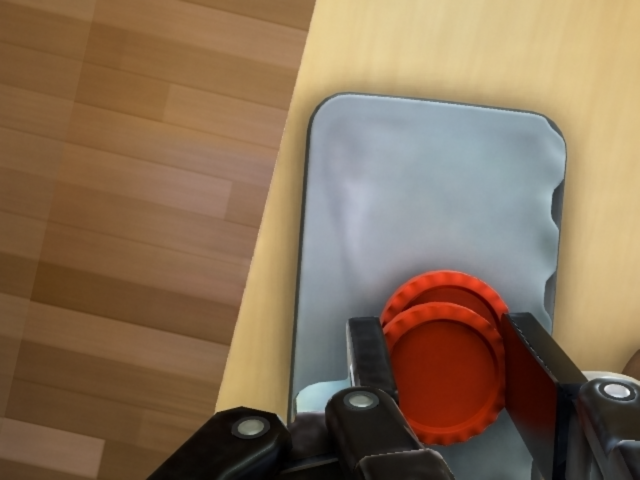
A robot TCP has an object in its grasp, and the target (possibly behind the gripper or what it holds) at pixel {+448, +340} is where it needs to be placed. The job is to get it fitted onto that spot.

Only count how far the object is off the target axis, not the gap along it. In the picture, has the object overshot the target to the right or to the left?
It has overshot to the left.

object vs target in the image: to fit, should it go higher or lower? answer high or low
high

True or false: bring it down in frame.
False

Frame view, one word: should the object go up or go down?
up
